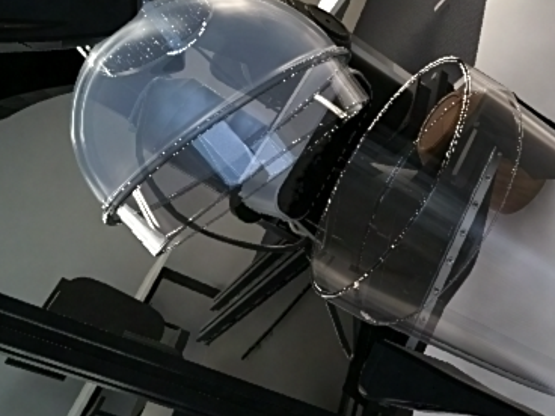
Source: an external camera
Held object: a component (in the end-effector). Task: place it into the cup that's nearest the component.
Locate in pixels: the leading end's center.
(269, 175)
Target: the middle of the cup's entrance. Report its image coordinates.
(381, 170)
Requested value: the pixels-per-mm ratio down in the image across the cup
3.2
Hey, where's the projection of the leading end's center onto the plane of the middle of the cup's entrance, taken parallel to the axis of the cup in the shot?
(343, 214)
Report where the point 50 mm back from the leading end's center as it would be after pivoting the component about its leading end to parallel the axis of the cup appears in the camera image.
(105, 87)
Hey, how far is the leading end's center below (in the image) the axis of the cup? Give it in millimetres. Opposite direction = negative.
18.5
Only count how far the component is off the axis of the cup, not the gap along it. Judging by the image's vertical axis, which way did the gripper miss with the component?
Down
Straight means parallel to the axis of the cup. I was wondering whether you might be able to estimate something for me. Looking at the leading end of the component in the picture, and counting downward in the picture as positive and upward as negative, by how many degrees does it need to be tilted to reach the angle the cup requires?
-23°
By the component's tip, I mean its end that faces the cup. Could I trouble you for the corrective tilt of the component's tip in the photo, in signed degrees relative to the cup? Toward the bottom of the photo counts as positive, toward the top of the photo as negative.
-23°
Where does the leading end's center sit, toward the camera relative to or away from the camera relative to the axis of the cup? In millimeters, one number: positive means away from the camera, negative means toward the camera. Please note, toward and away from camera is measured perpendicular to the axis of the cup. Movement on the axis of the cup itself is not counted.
11.4
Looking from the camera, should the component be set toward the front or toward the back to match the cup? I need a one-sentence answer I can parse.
It should be set toward the front.
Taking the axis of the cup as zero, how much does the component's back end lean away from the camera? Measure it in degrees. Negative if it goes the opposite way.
13
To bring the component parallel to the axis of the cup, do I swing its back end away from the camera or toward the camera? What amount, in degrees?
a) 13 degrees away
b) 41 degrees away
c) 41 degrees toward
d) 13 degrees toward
d
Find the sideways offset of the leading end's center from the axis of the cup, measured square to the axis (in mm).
21.7 mm
